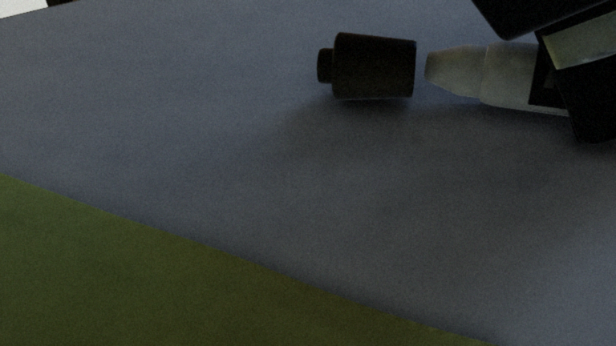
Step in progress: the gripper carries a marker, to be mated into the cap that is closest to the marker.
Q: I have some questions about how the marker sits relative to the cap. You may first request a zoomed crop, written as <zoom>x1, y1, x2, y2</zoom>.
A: <zoom>380, 0, 610, 230</zoom>
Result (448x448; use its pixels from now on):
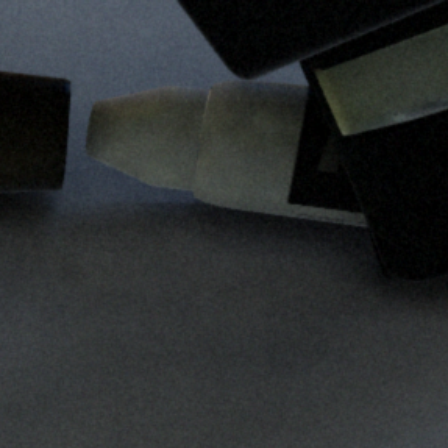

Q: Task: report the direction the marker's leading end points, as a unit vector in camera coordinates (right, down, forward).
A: [-0.93, -0.17, 0.32]

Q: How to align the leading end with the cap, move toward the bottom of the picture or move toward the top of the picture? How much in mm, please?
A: Down, 1.1 mm

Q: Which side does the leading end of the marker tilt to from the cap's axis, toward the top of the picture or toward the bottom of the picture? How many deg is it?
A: Up, 4 degrees

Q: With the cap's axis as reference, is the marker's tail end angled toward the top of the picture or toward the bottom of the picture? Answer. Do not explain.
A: Down

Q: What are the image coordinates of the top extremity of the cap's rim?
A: (70, 84)

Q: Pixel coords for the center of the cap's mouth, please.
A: (66, 135)

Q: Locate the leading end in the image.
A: (91, 128)

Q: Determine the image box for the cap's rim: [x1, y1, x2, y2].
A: [62, 85, 70, 185]

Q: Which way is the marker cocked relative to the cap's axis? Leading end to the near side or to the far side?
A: Far side

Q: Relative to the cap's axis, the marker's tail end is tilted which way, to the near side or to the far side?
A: Near side

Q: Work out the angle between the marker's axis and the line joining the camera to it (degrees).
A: 81 degrees

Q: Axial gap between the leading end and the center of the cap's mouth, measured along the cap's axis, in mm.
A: 3.6 mm

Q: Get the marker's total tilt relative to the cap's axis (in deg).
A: 10 degrees
